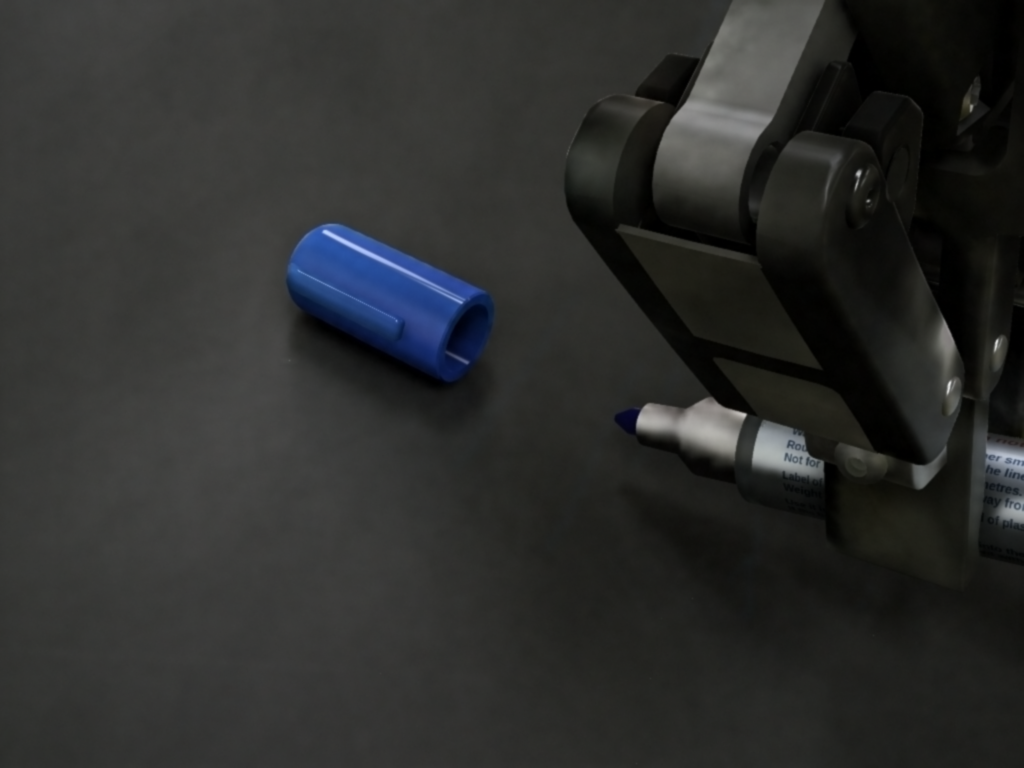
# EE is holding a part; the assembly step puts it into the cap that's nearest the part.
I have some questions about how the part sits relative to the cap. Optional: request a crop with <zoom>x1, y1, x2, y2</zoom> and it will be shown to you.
<zoom>400, 170, 840, 610</zoom>
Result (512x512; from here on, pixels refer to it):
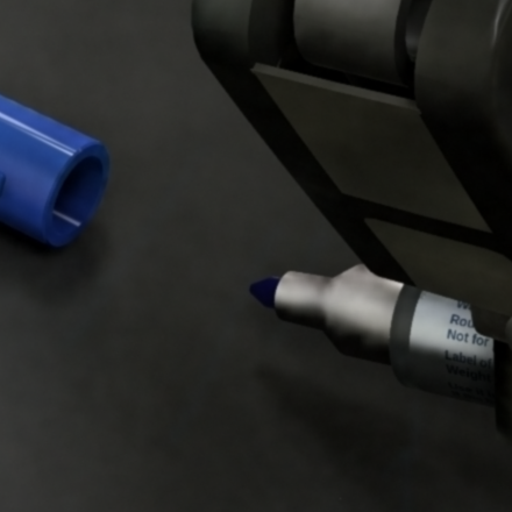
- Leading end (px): (250, 288)
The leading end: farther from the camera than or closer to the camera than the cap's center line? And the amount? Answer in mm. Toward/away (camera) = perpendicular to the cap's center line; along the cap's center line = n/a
Closer, 1.2 mm
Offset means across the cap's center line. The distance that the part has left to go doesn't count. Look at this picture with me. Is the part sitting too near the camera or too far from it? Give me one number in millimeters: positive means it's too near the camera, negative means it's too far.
+1.2 mm
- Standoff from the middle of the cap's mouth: 31.9 mm
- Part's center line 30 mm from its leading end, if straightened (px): (435, 378)
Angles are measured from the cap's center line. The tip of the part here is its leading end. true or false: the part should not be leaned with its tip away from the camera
true
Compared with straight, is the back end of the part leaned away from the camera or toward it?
Toward the camera
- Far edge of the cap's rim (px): (94, 203)
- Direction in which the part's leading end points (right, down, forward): [-0.81, -0.16, 0.57]
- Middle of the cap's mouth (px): (77, 195)
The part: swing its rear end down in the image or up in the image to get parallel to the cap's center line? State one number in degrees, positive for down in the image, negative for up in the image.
12
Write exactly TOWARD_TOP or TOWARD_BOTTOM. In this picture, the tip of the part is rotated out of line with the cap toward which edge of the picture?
TOWARD_BOTTOM
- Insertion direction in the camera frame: [-0.83, -0.41, 0.39]
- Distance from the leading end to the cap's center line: 1.6 mm
